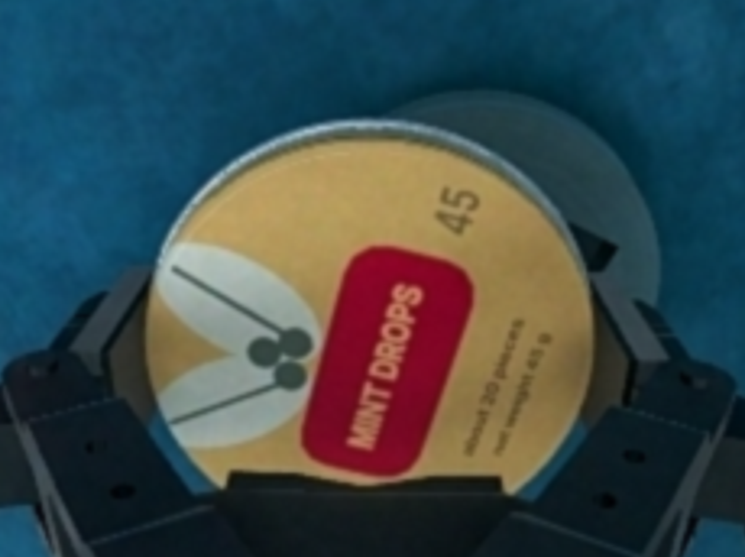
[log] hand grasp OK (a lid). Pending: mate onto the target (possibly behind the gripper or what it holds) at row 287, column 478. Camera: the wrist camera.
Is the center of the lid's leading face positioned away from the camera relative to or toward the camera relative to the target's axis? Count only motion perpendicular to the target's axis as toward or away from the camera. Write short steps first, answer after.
Leading end at (369, 341), target at (478, 287)
Gap along the axis ≈ 25.0 mm
Pushed straight on, it lands at (380, 273)
Its miss has a component of 8.7 px toward the camera
Scale that way ≈ 4.42 px/mm
Offset = 8.7 / 4.42 = 2.0 mm
Answer: Toward
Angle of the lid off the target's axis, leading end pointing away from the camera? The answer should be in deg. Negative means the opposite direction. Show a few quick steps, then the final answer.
Leading end at (369, 341)
10 mm back along its center line: (368, 369)
If it were straight, that would be at (364, 375)
The difference has a component of 5.6 px toward the camera
At about 5.04 px/mm, that's 5.6 / 5.04 = 1.1 mm
Its back end leans asin(1.1 / 10) = 6° that way, so its leading end points away from the camera
Answer: 6
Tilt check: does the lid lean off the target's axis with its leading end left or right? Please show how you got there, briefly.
Leading end at (369, 341)
10 mm back along its center line: (368, 369)
If it were straight, that would be at (364, 375)
The difference has a component of 4.6 px right
At about 6.16 px/mm, that's 4.6 / 6.16 = 0.7 mm
Its back end leans asin(0.7 / 10) = 4° that way, so its leading end points left
Answer: Left
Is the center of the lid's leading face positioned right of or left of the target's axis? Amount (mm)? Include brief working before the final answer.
Leading end at (369, 341), target at (478, 287)
Gap along the axis ≈ 25.0 mm
Pushed straight on, it lands at (380, 273)
Its miss has a component of 98.9 px left
Scale that way ≈ 5.03 px/mm
Offset = 98.9 / 5.03 = 19.7 mm
Answer: 19.7 mm left
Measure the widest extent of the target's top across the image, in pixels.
367
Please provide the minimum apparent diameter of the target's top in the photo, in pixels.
323
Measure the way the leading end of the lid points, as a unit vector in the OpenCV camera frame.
[0.03, -0.36, 0.93]
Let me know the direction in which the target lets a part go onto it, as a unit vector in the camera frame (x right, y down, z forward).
[0.11, -0.46, 0.88]
